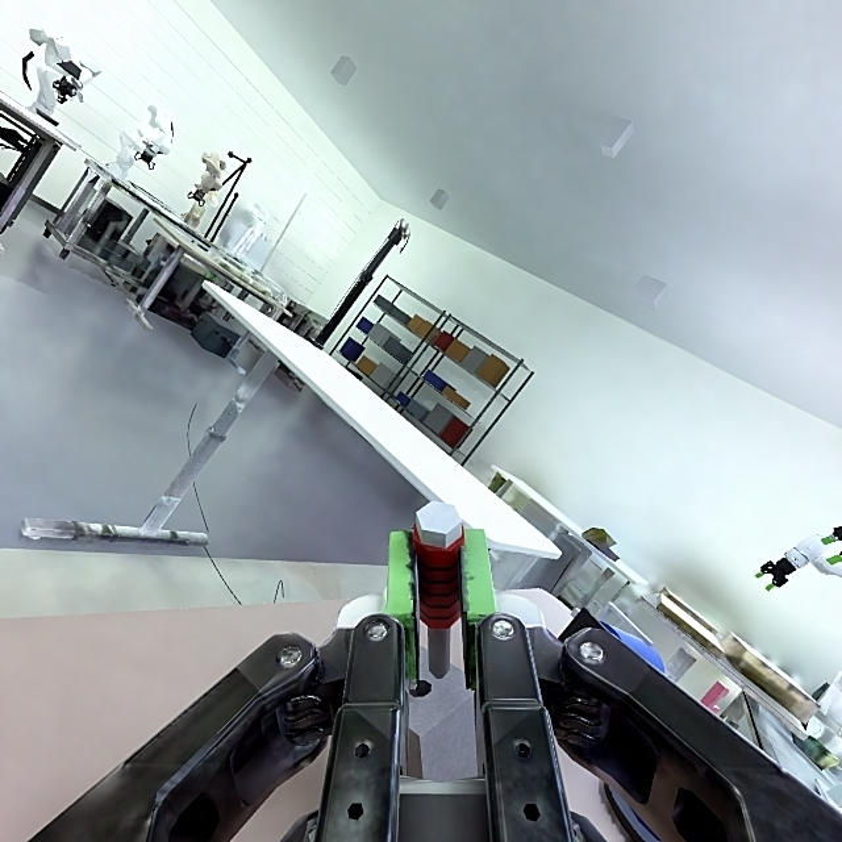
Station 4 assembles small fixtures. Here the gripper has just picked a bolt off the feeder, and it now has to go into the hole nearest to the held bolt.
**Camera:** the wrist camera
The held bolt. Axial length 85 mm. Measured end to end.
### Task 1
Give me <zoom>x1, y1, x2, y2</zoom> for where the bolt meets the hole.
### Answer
<zoom>380, 570, 530, 720</zoom>
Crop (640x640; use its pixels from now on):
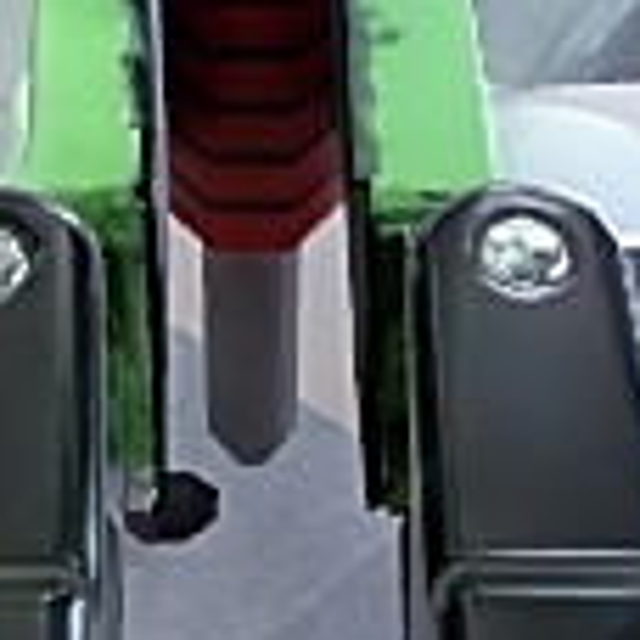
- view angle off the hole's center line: 52°

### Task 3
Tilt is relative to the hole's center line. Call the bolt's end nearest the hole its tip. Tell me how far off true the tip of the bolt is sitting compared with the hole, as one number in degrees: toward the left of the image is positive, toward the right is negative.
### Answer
2°

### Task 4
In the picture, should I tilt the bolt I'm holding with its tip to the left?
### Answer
No
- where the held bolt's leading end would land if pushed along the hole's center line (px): (257, 515)

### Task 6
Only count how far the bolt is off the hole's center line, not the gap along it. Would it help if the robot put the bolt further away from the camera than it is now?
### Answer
Yes
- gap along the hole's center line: 8 mm

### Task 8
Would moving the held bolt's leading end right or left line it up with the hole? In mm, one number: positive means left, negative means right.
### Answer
8

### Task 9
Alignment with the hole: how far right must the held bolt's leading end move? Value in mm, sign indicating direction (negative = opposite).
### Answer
-8

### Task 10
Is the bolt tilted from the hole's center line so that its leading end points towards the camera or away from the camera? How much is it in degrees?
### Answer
away, 25°

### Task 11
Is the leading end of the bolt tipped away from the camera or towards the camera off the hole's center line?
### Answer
away
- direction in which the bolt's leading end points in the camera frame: [0.02, 0.82, 0.57]
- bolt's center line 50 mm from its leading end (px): (250, 96)
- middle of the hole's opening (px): (167, 506)
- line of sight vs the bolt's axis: 28°
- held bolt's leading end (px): (251, 440)
